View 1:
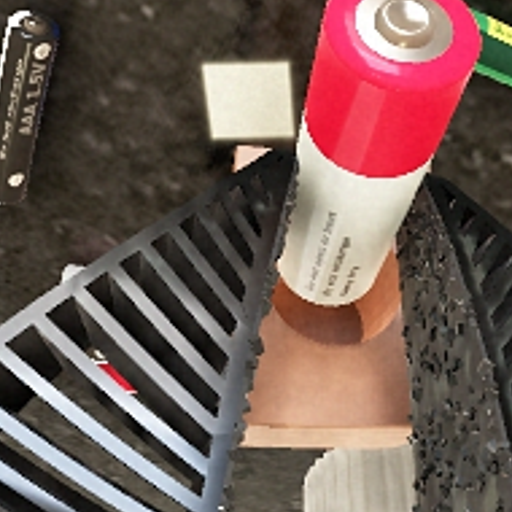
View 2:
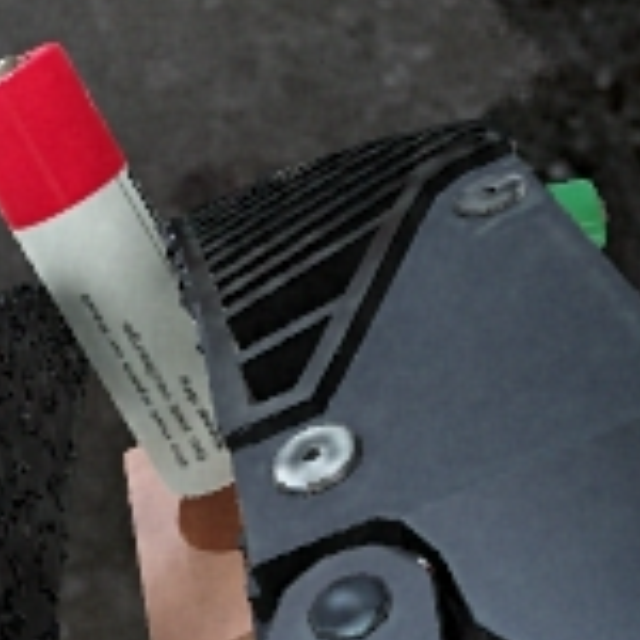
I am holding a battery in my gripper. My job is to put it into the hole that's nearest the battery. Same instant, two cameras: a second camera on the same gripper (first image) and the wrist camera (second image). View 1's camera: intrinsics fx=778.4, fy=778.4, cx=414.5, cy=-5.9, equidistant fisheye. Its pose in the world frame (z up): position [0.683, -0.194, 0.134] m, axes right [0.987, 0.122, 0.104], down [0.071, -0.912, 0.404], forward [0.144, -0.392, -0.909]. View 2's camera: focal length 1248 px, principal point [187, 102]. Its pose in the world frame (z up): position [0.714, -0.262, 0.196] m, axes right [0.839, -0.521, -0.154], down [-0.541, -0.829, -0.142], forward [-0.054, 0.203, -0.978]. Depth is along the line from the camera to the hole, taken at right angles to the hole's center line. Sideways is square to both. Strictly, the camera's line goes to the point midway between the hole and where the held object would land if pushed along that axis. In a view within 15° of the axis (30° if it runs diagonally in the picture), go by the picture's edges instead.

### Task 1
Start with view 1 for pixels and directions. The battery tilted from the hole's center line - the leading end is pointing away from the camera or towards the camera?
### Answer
towards
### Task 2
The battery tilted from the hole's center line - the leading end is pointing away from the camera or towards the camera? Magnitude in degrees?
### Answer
towards, 4.8 degrees
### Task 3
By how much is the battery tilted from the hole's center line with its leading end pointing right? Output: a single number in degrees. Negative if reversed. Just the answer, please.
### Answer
+3.6
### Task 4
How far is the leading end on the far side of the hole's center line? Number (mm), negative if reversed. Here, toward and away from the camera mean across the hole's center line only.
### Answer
+1
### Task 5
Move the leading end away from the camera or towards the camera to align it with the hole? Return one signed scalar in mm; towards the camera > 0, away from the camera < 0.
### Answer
+1
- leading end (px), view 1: [327, 259]
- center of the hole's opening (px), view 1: [335, 279]
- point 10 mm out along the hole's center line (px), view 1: [348, 257]
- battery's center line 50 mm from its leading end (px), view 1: [407, 16]
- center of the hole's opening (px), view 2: [255, 485]
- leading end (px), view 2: [222, 456]
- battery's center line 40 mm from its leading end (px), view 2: [42, 149]
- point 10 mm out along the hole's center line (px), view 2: [215, 415]
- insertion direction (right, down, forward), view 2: [0.45, 0.85, 0.28]
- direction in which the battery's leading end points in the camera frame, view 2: [0.48, 0.86, 0.18]
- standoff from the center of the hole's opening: 4 mm
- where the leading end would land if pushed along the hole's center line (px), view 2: [239, 485]
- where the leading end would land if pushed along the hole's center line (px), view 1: [323, 269]
